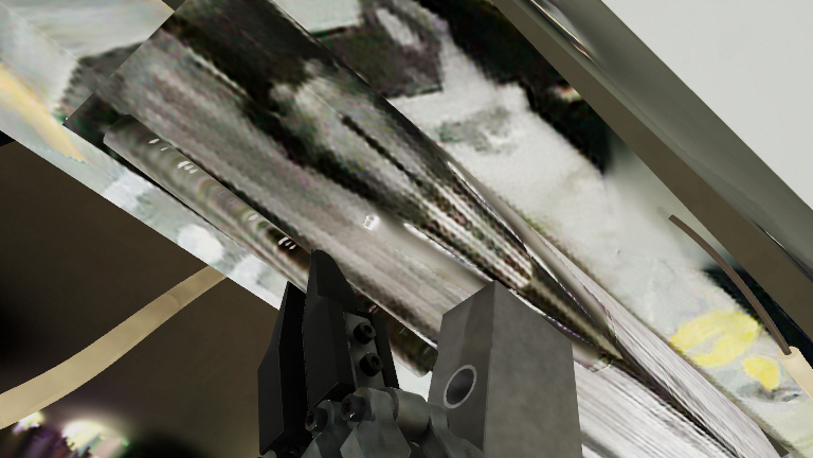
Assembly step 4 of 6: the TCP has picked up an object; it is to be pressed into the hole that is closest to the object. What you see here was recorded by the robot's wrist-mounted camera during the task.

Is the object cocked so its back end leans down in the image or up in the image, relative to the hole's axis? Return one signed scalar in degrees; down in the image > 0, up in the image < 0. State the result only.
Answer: -1
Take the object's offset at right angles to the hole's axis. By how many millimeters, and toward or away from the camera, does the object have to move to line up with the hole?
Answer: 3.1 mm toward the camera.
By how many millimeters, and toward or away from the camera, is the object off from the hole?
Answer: 3.1 mm away from the camera.
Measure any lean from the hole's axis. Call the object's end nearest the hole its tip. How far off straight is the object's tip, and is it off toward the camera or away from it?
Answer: 3°, toward the camera
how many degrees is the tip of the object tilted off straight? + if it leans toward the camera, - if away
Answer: +3°
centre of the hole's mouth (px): (459, 386)
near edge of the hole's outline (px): (468, 392)
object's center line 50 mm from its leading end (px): (318, 280)
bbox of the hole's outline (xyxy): [445, 368, 474, 404]
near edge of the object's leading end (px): (432, 367)
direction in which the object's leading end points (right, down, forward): [0.76, 0.62, 0.20]
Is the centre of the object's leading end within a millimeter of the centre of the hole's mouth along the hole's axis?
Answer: no
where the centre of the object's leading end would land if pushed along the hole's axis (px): (455, 383)
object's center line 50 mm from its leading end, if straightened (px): (317, 284)
